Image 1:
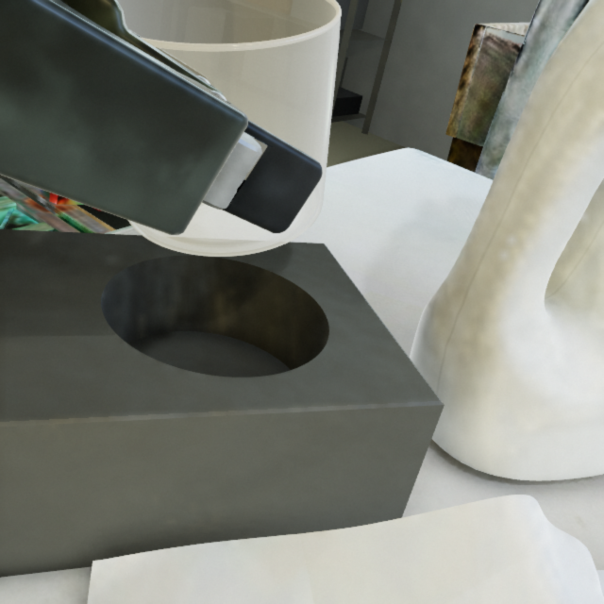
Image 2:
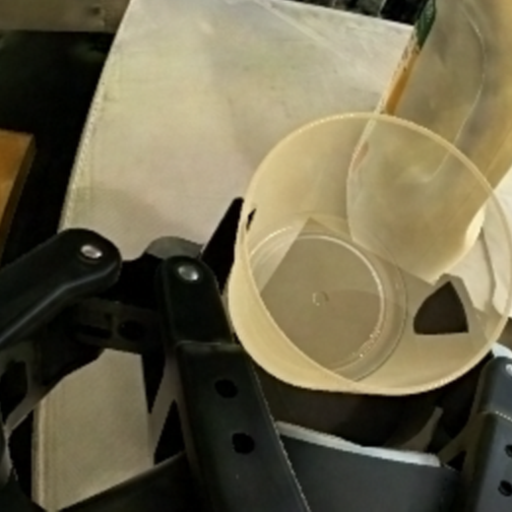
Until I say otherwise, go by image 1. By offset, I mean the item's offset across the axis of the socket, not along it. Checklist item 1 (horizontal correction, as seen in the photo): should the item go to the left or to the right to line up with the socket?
Right

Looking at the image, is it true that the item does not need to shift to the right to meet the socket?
No

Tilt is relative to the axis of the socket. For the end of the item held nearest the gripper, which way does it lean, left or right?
left

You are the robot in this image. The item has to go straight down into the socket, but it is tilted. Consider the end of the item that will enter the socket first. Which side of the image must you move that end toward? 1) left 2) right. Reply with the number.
1

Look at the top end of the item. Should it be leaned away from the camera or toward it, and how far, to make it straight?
Away from the camera, 7 degrees

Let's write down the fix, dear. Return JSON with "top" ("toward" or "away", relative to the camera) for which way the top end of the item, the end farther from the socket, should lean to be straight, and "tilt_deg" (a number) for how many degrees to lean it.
{"top": "away", "tilt_deg": 7}

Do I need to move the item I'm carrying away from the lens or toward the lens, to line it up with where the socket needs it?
I need to move it toward the lens.

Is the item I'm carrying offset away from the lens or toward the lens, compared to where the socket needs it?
It's offset away from the lens.

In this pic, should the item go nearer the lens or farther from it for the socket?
Nearer
